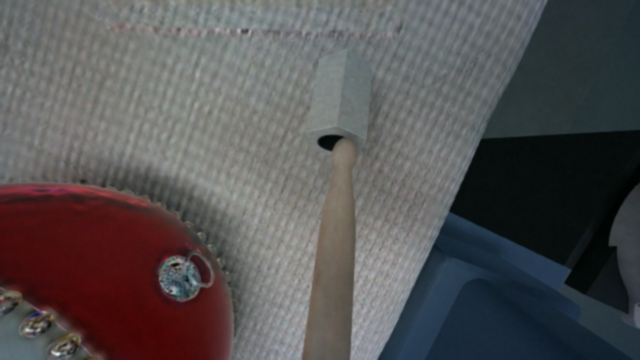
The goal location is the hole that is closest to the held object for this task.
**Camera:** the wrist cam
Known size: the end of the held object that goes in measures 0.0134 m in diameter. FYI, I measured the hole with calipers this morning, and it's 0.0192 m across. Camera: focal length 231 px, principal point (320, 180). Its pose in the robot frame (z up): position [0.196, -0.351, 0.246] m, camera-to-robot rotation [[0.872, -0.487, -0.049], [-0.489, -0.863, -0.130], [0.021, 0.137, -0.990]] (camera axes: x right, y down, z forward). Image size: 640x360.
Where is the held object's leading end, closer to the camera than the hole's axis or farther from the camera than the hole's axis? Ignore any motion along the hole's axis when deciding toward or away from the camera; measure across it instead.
Closer
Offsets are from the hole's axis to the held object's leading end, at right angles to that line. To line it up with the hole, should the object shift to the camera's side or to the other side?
the other side
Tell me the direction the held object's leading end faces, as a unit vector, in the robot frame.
[0.50, 0.58, -0.64]
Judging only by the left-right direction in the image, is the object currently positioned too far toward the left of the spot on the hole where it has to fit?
No
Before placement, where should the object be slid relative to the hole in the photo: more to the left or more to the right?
It should be slid more to the left.
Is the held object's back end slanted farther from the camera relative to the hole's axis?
No
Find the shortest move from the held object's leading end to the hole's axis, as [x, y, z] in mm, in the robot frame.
[-5.9, 0.6, -6.4]
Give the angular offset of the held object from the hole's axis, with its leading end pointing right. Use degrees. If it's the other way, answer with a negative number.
0
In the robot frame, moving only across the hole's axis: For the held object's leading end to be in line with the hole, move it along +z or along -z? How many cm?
-z, 0.6 cm
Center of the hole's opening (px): (335, 144)
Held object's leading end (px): (346, 140)
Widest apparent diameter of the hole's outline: 34 px
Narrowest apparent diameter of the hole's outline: 16 px
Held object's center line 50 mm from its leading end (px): (337, 228)
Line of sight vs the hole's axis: 62°
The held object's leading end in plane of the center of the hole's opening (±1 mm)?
Yes
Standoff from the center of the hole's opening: 0.1 cm
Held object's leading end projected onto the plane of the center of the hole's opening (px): (346, 139)
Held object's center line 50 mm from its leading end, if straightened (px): (335, 234)
